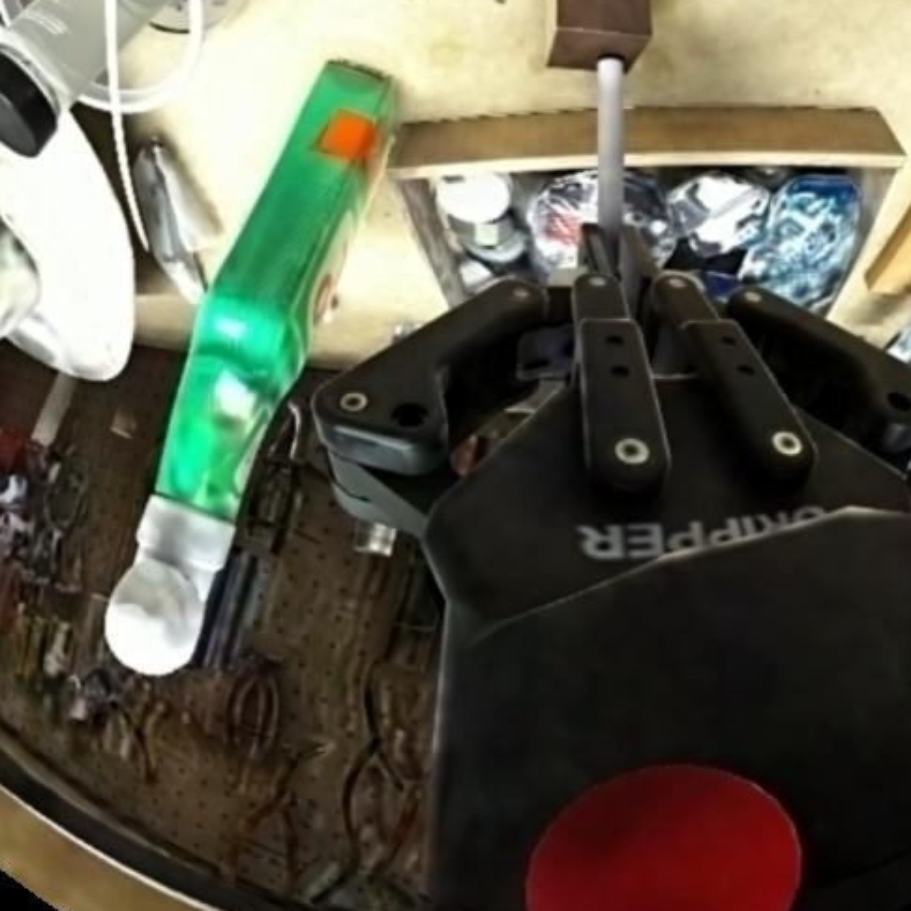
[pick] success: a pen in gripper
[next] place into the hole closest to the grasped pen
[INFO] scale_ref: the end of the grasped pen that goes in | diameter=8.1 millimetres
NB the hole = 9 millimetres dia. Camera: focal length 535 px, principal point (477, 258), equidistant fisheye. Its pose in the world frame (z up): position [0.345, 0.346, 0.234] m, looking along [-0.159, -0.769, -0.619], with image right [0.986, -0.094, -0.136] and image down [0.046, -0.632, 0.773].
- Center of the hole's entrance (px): (611, 58)
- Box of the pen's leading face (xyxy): [597, 55, 622, 64]
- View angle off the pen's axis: 69°
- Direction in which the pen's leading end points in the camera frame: [0.03, -1.00, -0.02]
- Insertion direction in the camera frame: [0.05, -1.00, 0.02]
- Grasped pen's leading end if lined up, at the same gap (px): (611, 64)
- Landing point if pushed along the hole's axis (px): (609, 54)

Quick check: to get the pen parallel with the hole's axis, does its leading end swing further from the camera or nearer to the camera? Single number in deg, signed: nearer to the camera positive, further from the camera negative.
-2

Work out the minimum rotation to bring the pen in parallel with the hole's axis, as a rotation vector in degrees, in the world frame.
[-2, 0, 0]

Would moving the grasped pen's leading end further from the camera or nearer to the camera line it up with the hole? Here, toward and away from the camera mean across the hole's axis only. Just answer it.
Further

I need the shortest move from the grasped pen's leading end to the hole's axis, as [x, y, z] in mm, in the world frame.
[0.8, -2.9, -2.2]

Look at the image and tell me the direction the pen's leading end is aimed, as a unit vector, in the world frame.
[-0.01, 0.64, -0.77]
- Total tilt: 2°
